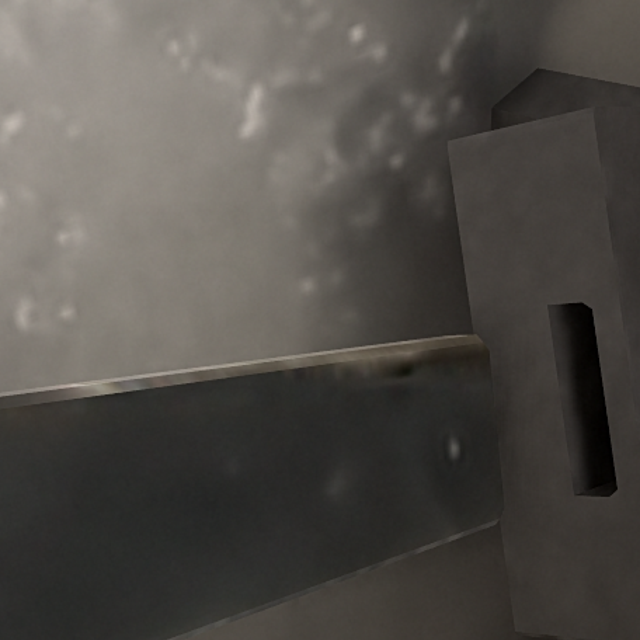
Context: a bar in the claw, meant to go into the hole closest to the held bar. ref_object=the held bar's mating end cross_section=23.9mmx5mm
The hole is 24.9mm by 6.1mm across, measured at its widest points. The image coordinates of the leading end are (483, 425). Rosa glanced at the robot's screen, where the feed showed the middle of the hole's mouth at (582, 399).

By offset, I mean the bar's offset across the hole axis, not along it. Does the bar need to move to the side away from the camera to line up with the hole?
No
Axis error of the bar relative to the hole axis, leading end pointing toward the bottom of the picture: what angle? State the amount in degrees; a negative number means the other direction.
+1
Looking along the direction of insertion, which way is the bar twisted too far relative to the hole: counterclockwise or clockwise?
clockwise
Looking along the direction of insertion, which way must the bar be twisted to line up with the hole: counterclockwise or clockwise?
counterclockwise
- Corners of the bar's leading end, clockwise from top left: (456, 335), (491, 333), (511, 517), (475, 514)
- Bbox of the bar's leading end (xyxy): [456, 333, 511, 517]
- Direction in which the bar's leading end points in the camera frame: [0.75, -0.09, 0.65]
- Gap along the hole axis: 15 mm
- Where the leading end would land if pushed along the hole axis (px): (550, 406)
